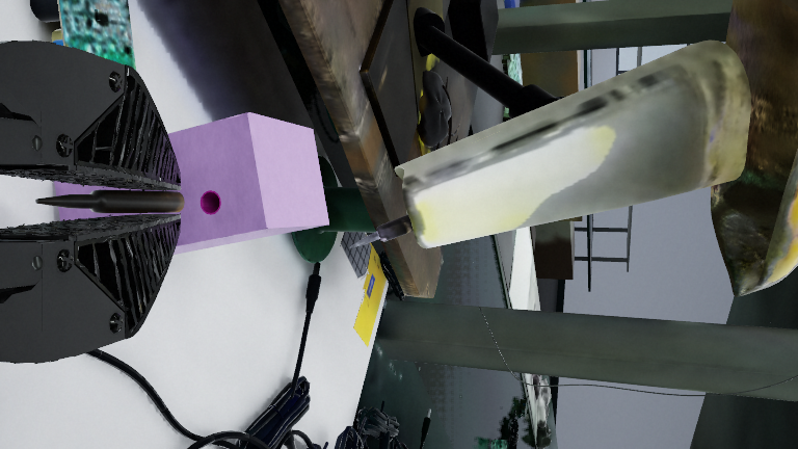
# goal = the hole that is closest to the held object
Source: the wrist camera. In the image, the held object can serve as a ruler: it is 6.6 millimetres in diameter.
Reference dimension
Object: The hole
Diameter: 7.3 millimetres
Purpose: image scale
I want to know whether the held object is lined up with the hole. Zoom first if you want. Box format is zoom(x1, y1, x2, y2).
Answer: zoom(50, 100, 260, 310)
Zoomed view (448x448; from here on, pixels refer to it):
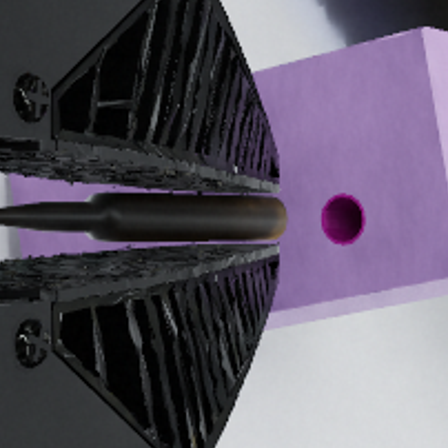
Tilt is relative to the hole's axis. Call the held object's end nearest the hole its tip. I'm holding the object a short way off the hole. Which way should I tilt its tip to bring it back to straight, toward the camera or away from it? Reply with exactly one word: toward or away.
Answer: away
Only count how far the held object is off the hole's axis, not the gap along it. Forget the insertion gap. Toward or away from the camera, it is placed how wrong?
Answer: Too much toward the camera
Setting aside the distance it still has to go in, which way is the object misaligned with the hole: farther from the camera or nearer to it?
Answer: Nearer
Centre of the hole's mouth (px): (343, 219)
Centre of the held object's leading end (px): (273, 218)
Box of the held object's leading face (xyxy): [258, 195, 288, 240]
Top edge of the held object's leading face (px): (273, 195)
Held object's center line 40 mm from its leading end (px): (10, 216)
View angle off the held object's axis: 50 degrees
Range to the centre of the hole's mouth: 23.4 cm
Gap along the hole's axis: 0.0206 m
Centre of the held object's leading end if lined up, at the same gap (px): (262, 218)
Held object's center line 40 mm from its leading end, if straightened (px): (63, 215)
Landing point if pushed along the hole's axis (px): (353, 219)
